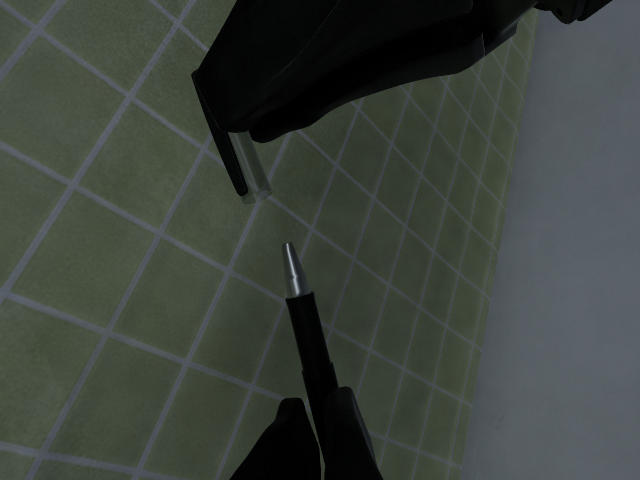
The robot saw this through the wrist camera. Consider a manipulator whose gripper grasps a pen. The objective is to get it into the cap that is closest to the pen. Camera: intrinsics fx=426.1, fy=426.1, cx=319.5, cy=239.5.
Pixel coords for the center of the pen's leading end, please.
(286, 242)
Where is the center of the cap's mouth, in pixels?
(257, 197)
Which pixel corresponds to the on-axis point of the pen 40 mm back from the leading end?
(319, 378)
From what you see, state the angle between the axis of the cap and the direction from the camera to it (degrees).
72.6 degrees
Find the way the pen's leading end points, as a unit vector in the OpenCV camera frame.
[-0.24, -0.97, 0.00]
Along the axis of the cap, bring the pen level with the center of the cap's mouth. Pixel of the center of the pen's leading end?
(265, 189)
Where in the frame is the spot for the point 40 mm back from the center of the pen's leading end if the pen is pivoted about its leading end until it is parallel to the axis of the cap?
(339, 377)
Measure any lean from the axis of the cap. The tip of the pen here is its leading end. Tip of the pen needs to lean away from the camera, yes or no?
Yes
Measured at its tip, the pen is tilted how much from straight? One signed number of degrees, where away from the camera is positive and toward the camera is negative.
-10.0°
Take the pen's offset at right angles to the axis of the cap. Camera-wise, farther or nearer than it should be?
Nearer
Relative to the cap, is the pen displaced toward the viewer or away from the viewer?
Toward the viewer
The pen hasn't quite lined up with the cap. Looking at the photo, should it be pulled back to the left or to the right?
It should be pulled back to the left.
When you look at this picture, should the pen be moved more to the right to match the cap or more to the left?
left
